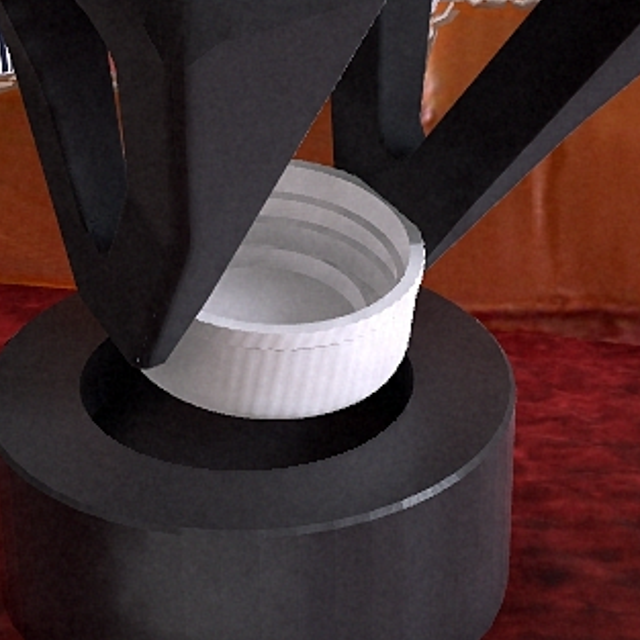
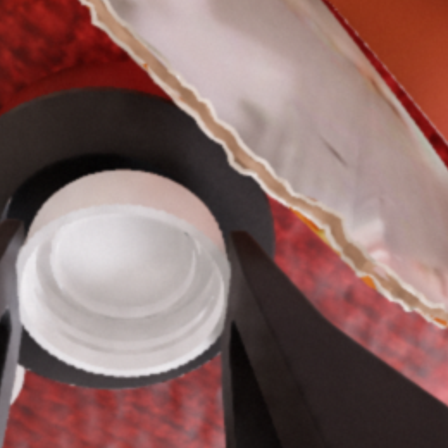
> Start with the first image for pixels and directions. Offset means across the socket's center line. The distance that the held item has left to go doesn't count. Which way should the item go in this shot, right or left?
It should go left.
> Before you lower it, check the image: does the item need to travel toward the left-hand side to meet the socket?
Yes
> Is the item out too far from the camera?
Yes
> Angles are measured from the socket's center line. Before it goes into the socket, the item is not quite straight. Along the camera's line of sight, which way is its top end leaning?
Toward the camera
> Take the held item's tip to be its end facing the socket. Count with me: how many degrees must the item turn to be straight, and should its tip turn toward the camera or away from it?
7.4 degrees, toward the camera.
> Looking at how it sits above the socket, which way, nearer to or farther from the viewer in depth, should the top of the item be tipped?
Away from the viewer
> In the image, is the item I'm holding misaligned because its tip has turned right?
No
